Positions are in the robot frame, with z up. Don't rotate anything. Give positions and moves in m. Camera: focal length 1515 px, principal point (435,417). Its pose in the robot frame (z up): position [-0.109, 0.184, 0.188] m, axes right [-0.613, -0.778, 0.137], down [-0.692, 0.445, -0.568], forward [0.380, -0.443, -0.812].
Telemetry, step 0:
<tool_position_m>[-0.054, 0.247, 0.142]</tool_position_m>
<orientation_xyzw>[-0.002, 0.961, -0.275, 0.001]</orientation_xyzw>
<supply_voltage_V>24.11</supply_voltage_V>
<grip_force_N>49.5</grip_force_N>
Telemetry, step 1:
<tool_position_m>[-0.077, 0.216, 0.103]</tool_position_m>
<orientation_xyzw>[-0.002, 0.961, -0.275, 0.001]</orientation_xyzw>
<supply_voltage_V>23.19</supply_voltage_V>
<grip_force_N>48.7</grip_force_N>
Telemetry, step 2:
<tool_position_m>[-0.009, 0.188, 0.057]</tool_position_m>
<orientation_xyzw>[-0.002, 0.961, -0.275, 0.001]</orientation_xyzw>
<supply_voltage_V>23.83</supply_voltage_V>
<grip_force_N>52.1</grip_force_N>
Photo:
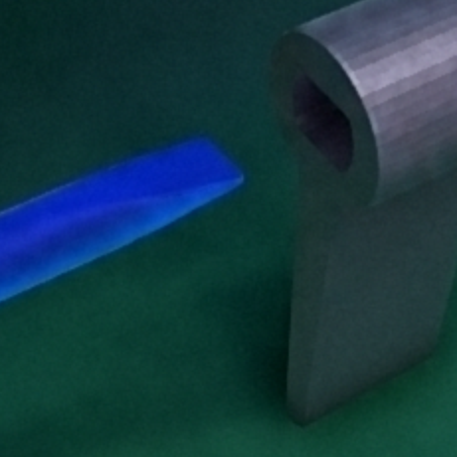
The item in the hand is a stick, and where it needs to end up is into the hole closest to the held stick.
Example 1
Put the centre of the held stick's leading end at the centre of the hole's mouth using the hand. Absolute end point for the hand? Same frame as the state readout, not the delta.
[-0.010, 0.175, 0.057]
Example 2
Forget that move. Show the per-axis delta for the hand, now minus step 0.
[0.045, -0.059, -0.085]
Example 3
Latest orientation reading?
[-0.002, 0.961, -0.275, 0.001]
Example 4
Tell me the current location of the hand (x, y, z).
[-0.009, 0.188, 0.057]
